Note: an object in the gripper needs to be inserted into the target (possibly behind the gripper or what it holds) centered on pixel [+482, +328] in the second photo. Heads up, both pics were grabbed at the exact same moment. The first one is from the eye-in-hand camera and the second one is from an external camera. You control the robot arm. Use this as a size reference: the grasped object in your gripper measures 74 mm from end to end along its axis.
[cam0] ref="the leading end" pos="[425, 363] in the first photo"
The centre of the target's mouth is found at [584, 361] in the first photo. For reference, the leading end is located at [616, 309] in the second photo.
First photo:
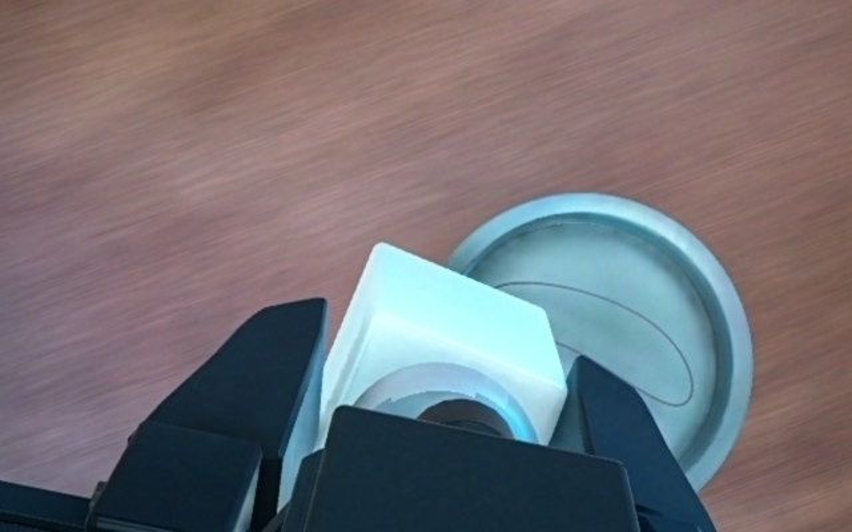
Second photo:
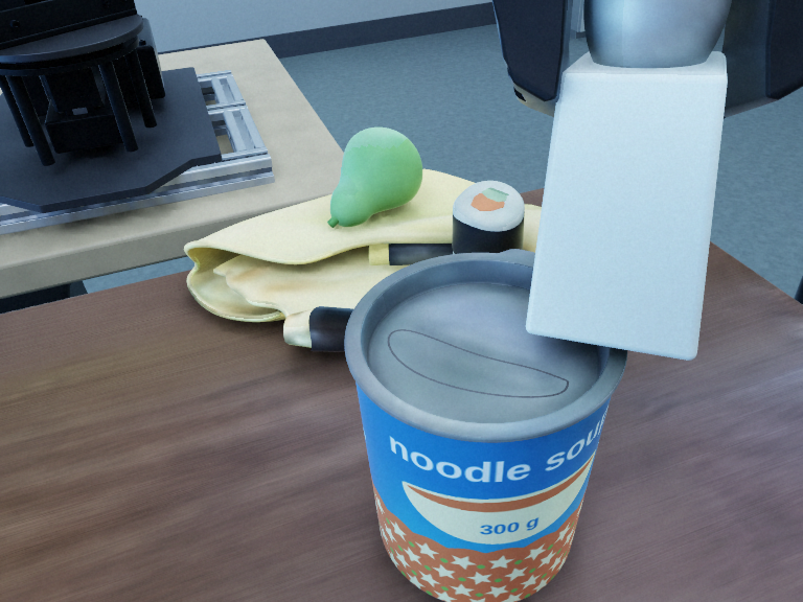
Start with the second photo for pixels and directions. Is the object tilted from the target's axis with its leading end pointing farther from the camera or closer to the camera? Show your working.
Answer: If it were straight, the object would be seen about 52° from end-on
It's seen about 62° from end-on
Its back end leans 62 - 52 = 10° farther from the camera, so its leading end points closer to the camera
Answer: Closer
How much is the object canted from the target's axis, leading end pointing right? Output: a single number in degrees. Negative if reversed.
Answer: 2
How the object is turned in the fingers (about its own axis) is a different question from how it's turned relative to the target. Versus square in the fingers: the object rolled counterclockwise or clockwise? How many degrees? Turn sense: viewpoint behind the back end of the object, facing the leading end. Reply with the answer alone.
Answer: 10° clockwise
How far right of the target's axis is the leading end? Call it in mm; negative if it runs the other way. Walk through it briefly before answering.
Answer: Leading end at [616, 309], target at [482, 328]
Gap along the axis ≈ 4.4 mm
Pushed straight in, it lands at [613, 323]
Its miss has a component of 129.4 px right
Scale that way ≈ 4.3 px/mm
Offset = 129.4 / 4.3 = 30.1 mm
Answer: 30.1
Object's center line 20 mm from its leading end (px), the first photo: [427, 386]
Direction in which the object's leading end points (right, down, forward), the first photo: [-0.02, -0.10, 0.99]
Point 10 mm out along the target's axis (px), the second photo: [483, 295]
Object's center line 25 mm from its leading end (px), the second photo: [629, 207]
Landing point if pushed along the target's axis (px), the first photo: [424, 362]
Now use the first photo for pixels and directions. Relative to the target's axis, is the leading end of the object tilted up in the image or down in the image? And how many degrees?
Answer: 10° up
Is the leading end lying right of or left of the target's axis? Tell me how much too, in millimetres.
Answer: 31.0 mm left
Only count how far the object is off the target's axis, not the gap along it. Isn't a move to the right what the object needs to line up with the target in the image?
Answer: Yes
